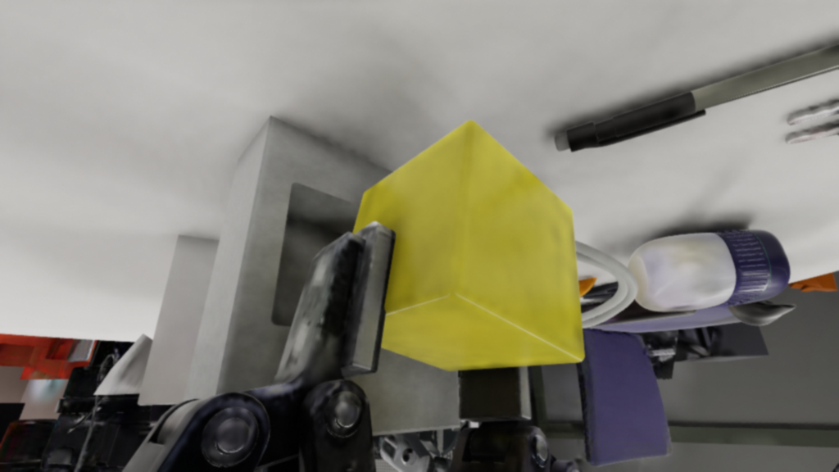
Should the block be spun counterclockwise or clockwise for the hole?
Counterclockwise
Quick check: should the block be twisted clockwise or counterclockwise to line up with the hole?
counterclockwise
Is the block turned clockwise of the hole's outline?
Yes.
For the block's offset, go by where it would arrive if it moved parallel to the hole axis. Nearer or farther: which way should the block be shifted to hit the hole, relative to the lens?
Nearer
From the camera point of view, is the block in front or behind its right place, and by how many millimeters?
Behind, 5.9 mm
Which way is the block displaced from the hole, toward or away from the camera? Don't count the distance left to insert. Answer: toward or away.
away
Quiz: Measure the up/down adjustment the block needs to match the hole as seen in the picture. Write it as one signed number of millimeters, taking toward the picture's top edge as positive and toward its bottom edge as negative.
+13.5 mm
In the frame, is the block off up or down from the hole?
down
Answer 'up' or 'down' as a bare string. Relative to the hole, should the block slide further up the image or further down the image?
up
